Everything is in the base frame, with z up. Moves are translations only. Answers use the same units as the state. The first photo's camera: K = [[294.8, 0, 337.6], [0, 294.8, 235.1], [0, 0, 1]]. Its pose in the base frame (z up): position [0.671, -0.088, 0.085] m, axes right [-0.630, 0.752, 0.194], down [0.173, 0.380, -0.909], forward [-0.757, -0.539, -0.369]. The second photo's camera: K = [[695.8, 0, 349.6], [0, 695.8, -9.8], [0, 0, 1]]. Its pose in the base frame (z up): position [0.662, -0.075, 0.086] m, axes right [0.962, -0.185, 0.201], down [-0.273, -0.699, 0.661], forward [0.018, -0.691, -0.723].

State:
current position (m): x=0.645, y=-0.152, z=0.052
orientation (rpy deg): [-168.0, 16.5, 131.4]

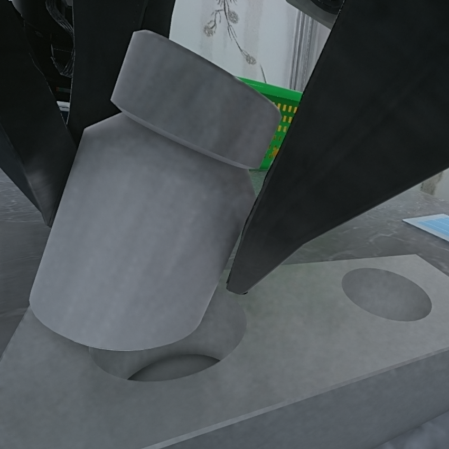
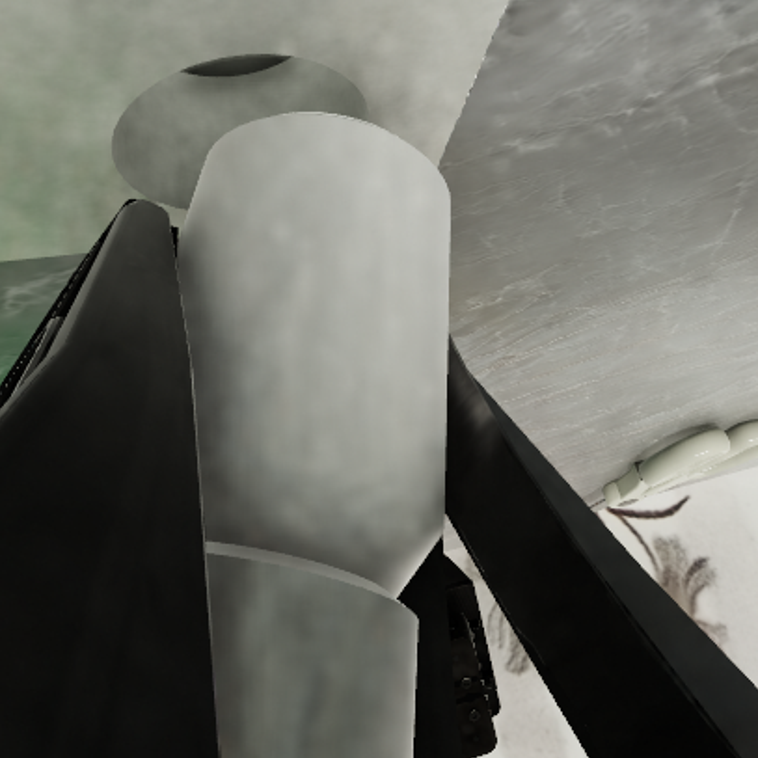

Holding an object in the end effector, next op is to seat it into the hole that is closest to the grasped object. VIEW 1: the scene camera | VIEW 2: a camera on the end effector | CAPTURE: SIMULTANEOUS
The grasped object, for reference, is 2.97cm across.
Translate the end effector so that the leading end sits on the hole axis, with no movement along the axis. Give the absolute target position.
x=0.636, y=-0.149, z=0.052

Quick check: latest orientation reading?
[-168.0, 16.5, 131.4]

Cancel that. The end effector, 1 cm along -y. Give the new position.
x=0.645, y=-0.162, z=0.052
